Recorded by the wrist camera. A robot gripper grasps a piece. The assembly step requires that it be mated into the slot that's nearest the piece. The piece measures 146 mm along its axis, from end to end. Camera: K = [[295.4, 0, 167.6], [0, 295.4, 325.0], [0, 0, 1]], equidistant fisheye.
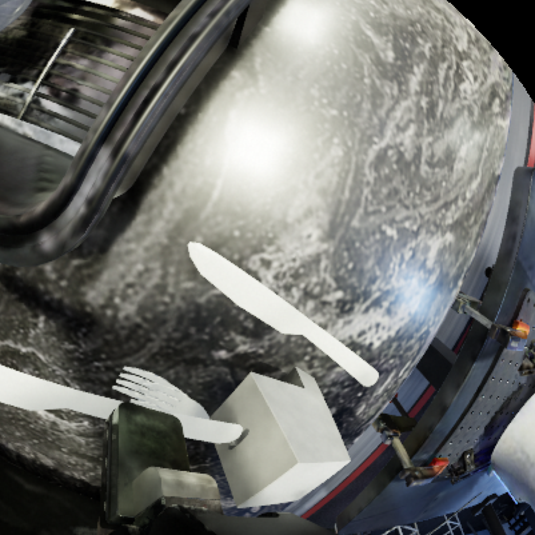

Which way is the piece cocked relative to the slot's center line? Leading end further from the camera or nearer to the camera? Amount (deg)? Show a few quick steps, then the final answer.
If it were straight, the piece would be seen about 46° from end-on
It's seen about 45° from end-on
Its rear end leans 46 - 45 = 1° nearer to the camera, so its leading end points further from the camera
So: 1° further

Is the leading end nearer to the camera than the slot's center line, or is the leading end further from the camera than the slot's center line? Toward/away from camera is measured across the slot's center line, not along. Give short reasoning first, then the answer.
Leading end at x=238, y=435, slot at x=238, y=440
Gap along the axis ≈ 2.8 mm
Pushed straight in, it lands at x=243, y=436
Its miss has a component of 3.8 px nearer to the camera
Scale that way ≈ 1.68 px/mm
Offset = 3.8 / 1.68 = 2.3 mm
So: Nearer
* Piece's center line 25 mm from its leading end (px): x=188, y=428
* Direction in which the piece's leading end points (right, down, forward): [0.84, 0.32, 0.43]
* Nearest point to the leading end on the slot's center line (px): x=233, y=439
